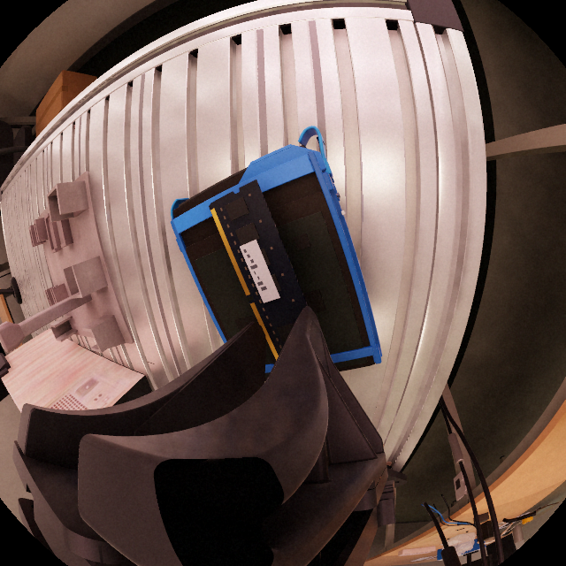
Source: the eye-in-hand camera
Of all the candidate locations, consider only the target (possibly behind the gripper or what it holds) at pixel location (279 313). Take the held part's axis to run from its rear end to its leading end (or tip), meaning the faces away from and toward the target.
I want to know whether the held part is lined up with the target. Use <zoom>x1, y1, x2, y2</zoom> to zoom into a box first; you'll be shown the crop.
<zoom>100, 50, 450, 400</zoom>
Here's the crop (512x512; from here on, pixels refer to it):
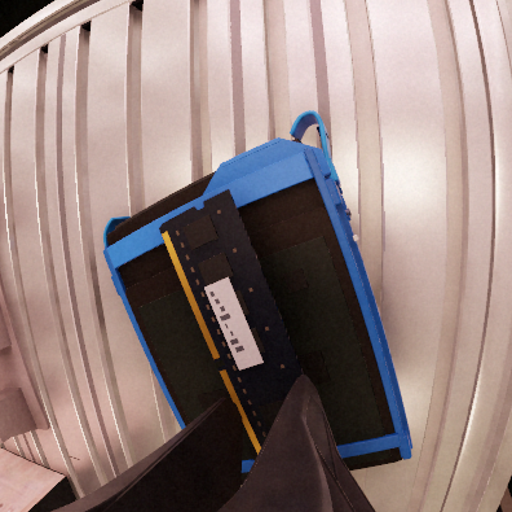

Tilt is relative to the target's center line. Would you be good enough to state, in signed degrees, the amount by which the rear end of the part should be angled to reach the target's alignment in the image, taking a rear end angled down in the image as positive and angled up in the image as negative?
+3°

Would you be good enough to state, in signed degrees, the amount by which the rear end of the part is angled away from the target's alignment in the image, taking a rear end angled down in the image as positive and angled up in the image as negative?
-3°

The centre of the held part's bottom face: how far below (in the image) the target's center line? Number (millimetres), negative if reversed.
-14.2

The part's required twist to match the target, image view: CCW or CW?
CW
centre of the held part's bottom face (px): (263, 376)
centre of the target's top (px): (261, 385)
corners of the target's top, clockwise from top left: (127, 311), (337, 230), (403, 456), (212, 484)
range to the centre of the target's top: 15.8 cm
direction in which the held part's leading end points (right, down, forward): [0.23, -0.28, 0.93]
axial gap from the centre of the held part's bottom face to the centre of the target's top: 19.2 mm
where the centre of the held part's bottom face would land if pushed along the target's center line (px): (276, 357)
